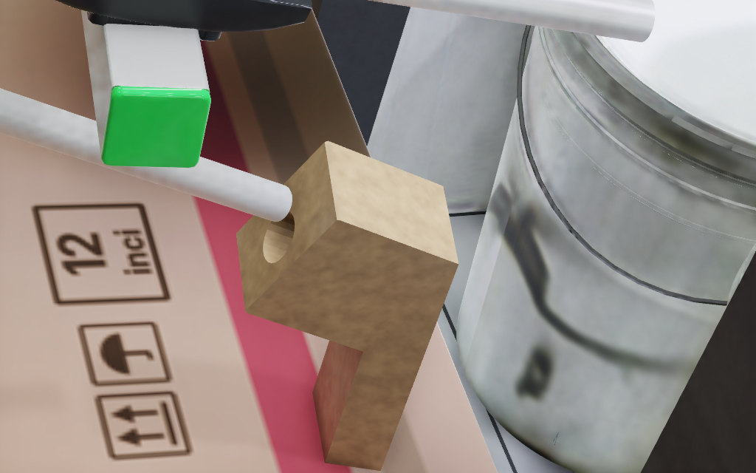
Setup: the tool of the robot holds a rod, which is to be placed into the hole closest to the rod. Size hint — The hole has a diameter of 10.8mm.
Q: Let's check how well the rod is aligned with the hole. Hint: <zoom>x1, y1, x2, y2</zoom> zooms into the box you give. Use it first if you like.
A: <zoom>140, 80, 400, 340</zoom>
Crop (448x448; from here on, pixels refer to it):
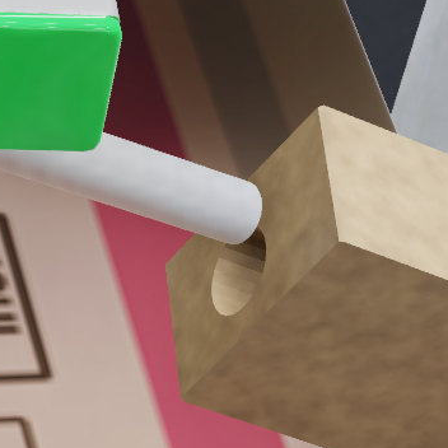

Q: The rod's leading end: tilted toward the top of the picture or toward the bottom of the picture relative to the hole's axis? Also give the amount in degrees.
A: Up, 1 degree

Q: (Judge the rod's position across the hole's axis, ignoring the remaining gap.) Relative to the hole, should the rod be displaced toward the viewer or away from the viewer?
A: Away from the viewer

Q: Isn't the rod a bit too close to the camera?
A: Yes

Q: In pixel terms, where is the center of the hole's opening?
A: [238, 270]

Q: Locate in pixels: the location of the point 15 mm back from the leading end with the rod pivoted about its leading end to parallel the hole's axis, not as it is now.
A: [126, 171]

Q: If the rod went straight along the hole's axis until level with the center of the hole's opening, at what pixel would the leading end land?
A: [281, 228]

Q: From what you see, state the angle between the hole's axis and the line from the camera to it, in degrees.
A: 61 degrees

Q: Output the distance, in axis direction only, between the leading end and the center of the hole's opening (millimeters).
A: 5.9 mm

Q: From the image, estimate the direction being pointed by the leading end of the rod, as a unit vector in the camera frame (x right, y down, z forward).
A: [0.67, 0.22, 0.70]

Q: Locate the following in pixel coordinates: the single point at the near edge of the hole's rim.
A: [260, 278]

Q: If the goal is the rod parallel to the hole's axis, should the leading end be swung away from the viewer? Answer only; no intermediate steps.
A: No
